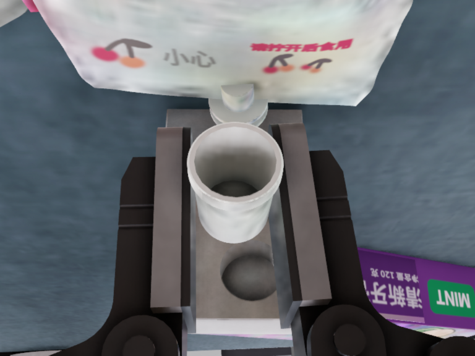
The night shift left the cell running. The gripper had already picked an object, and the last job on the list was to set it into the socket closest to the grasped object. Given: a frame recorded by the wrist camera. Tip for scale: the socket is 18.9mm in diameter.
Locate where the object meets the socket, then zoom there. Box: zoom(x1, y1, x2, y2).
zoom(100, 106, 350, 356)
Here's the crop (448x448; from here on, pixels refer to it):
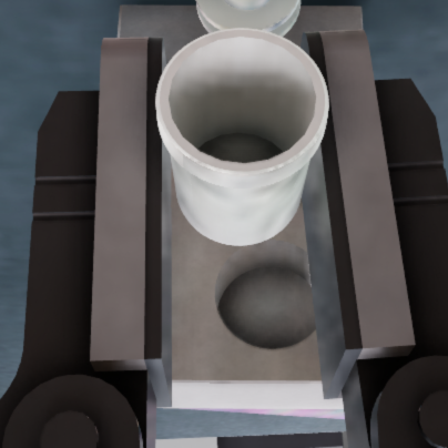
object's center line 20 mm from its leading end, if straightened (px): (237, 109)
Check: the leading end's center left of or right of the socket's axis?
left
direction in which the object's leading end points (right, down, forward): [-0.02, 0.49, 0.87]
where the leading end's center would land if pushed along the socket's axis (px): (240, 322)
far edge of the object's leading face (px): (241, 139)
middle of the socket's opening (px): (271, 292)
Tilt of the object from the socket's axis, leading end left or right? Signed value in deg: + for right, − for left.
-1
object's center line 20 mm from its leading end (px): (242, 106)
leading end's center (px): (238, 193)
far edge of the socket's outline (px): (272, 239)
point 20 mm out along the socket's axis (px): (274, 248)
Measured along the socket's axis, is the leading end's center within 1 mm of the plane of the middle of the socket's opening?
no
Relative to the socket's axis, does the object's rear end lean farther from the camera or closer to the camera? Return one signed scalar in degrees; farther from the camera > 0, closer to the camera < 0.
+1
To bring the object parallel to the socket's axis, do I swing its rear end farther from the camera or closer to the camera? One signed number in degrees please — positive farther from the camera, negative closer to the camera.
-1
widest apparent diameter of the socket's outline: 114 px
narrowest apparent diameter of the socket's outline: 108 px
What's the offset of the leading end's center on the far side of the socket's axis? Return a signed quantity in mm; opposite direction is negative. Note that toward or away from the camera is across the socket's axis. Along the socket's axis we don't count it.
-5
